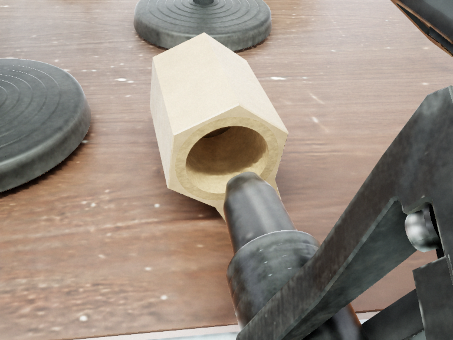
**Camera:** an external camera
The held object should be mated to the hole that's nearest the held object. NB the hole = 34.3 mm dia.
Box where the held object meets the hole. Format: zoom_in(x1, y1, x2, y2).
zoom_in(140, 80, 370, 310)
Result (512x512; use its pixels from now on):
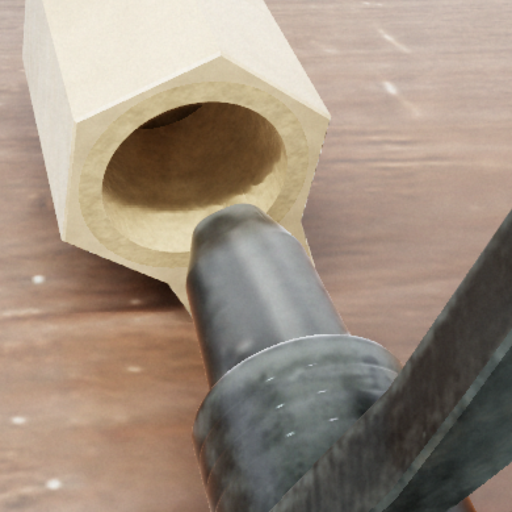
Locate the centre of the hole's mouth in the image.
(196, 181)
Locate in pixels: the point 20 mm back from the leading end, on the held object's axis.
(267, 326)
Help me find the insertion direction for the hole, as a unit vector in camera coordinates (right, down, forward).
[-0.24, -0.64, 0.73]
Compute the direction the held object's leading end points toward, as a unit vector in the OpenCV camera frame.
[-0.23, -0.65, 0.73]
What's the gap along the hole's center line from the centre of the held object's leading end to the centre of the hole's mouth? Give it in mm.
16.2 mm
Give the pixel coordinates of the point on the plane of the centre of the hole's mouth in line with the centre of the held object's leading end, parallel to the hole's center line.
(209, 179)
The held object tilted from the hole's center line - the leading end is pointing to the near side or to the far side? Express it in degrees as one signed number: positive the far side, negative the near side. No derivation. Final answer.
-1
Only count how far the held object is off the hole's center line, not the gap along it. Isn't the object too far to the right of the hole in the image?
Yes
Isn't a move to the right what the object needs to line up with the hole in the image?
No
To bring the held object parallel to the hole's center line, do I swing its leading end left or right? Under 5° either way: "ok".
ok
